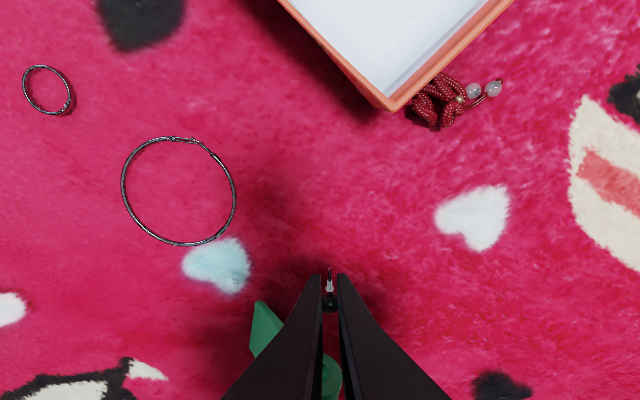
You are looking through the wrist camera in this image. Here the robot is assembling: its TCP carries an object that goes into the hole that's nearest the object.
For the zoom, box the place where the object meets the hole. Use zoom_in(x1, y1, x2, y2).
zoom_in(200, 200, 400, 400)
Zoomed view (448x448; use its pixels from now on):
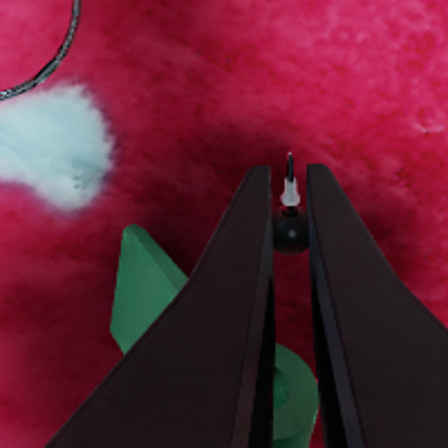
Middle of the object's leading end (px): (290, 249)
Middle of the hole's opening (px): (262, 385)
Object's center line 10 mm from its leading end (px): (290, 196)
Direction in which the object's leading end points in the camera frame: [0.01, 0.93, 0.36]
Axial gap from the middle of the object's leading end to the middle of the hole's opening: 28.1 mm
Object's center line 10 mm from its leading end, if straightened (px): (302, 195)
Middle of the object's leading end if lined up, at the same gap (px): (293, 250)
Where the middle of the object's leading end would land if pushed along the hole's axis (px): (259, 383)
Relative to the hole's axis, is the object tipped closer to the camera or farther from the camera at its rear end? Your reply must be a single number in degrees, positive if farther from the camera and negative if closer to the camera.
-5
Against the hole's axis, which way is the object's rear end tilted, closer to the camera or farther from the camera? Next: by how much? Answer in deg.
5 deg closer
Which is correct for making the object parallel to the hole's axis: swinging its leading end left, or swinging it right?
Left
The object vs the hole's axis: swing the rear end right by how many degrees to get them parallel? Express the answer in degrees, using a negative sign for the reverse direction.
10
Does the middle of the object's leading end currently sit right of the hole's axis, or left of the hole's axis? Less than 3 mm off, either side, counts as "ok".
ok
